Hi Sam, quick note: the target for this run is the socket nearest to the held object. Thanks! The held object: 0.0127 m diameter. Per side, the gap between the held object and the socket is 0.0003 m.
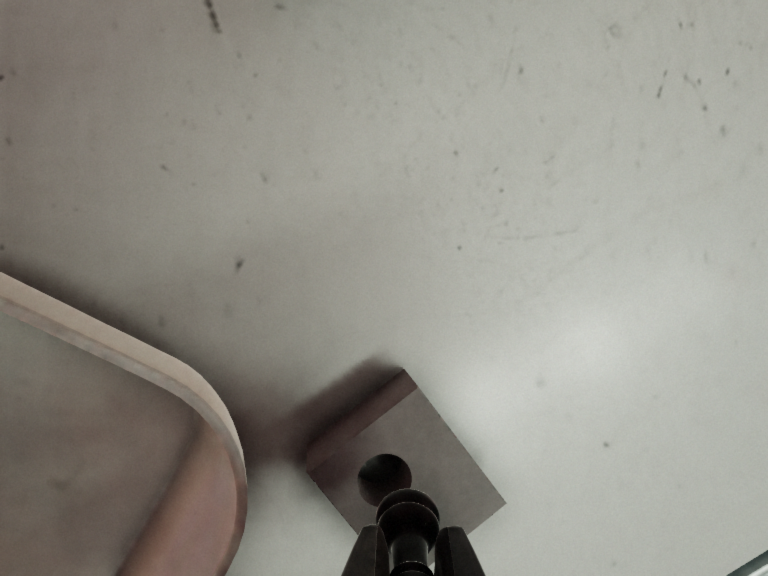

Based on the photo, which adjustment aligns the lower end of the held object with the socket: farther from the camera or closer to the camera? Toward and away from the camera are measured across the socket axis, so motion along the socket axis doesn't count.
Farther
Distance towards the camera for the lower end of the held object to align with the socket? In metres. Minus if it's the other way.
-0.0020
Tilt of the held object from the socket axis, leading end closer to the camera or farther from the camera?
Closer
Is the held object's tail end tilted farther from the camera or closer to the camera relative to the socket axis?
Farther
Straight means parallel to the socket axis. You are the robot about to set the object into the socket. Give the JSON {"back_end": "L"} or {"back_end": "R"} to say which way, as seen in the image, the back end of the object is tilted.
{"back_end": "L"}
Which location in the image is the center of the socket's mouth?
(384, 480)
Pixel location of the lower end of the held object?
(407, 514)
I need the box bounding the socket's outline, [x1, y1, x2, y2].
[357, 453, 411, 507]
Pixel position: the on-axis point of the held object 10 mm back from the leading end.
(409, 551)
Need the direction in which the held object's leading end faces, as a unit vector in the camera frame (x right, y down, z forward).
[0.00, -0.26, 0.97]
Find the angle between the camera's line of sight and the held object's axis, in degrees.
38
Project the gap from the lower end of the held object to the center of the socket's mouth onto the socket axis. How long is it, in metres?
0.0218 m
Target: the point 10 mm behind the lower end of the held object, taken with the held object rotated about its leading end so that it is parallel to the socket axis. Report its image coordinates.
(417, 542)
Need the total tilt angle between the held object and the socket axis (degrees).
13
